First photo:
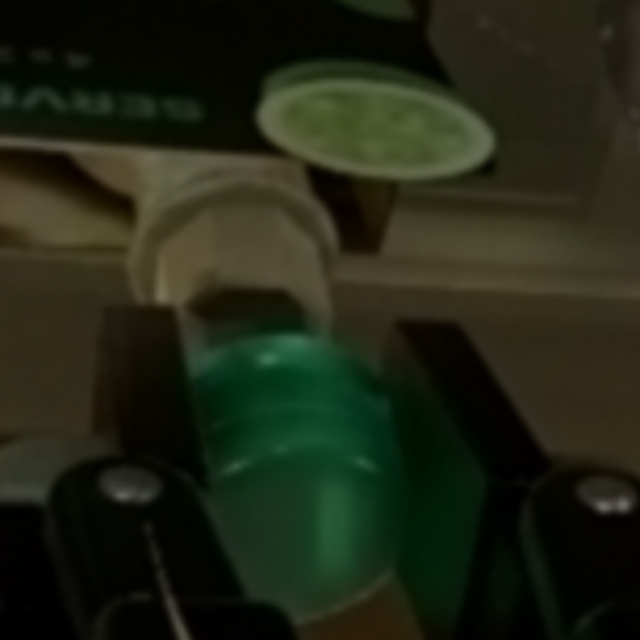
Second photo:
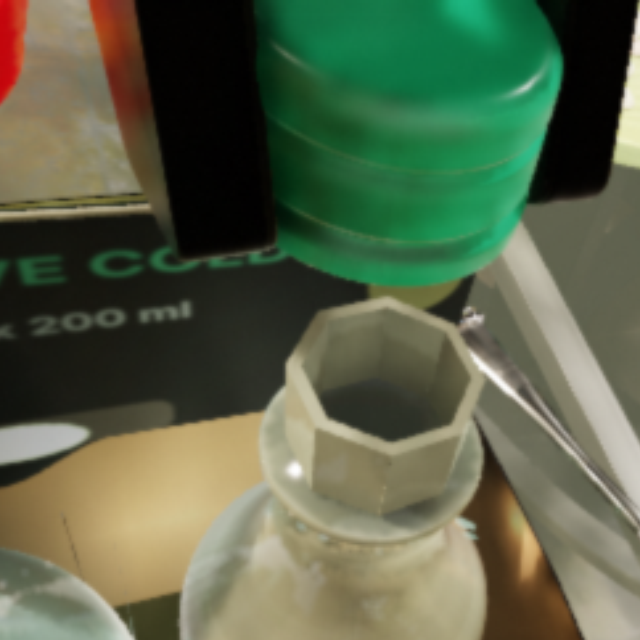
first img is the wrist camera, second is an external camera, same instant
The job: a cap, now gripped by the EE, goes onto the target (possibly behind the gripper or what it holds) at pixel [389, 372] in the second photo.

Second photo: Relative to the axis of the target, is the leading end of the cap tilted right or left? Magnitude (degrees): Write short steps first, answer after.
Leading end at (378, 182)
10 mm back along its center line: (389, 84)
If it were straight, that would be at (391, 86)
The difference has a component of 2.6 px left
At about 13.45 px/mm, that's 2.6 / 13.45 = 0.2 mm
Its back end leans asin(0.2 / 10) = 1° that way, so its leading end points right
Final answer: 1° right
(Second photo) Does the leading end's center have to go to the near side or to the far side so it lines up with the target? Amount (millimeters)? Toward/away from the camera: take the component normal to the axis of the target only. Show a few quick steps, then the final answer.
The second photo: leading end at (378, 182), target at (389, 372)
The first photo: leading end at (267, 427), target at (247, 342)
Let g be the gap along the axis, d the offset away from the second photo's camera, and s the offset to the right in the second photo
s ≈ -3.7 mm
In the second photo it looks 16.2 mm out along the axis: 0.59 g + 0.81 d + 0.03 s = 16.2
In the first photo it looks 9.0 mm out along the axis: 0.65 g - 0.56 d + 0.51 s = 9.0
Solving: g = 21.0 mm, d = 4.9 mm
Final answer: 4.9 mm to the near side
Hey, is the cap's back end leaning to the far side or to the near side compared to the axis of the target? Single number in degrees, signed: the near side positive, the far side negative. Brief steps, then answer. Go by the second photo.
Leading end at (378, 182)
10 mm back along its center line: (389, 84)
If it were straight, that would be at (391, 86)
The difference has a component of 1.7 px to the far side
At about 8.15 px/mm, that's 1.7 / 8.15 = 0.2 mm
Its back end leans asin(0.2 / 10) = 1° that way, so its leading end points to the near side
Final answer: -1
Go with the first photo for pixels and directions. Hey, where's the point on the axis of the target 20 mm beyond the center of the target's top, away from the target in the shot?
(267, 463)
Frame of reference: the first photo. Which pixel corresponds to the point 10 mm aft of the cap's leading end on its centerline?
(278, 493)
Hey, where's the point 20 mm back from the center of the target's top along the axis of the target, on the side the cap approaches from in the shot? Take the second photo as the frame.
(413, 239)
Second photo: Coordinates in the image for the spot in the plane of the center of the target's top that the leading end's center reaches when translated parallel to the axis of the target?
(359, 329)
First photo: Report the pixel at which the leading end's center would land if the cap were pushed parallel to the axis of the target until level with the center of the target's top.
(245, 301)
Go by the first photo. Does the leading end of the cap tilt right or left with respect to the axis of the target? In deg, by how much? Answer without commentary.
0°
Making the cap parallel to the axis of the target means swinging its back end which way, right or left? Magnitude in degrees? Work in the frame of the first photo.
0°
